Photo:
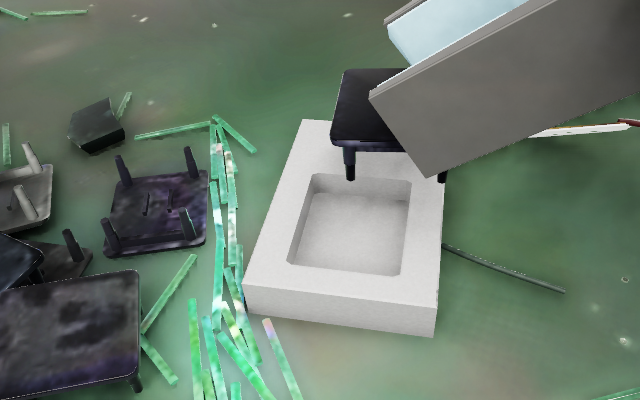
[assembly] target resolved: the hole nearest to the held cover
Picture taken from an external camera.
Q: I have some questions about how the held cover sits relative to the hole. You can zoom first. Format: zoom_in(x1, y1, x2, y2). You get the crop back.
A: zoom_in(130, 0, 500, 370)
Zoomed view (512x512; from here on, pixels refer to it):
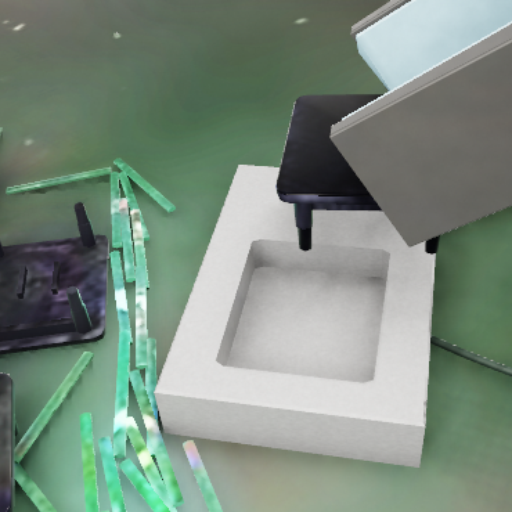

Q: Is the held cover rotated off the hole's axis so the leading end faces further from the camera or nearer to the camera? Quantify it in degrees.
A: nearer, 3°

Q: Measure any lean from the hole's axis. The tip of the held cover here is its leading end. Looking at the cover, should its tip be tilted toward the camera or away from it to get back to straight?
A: away

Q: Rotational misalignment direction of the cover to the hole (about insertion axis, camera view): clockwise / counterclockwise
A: counterclockwise

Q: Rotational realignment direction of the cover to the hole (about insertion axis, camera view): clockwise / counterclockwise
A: clockwise

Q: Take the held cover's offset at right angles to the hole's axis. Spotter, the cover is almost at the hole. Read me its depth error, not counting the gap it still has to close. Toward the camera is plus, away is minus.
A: -12.7 mm

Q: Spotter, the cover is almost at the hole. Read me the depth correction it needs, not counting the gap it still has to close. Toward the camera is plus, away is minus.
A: +12.7 mm

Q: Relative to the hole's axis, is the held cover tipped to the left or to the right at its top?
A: left

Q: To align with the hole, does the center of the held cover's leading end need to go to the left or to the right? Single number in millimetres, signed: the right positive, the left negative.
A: -15.6
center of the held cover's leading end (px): (371,202)
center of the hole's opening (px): (307,304)
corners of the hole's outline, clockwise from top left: (253,238), (390,250), (374,384), (213,365)
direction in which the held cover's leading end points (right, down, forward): [0.09, 0.75, 0.65]
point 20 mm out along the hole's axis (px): (305,245)
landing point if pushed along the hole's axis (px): (368,270)
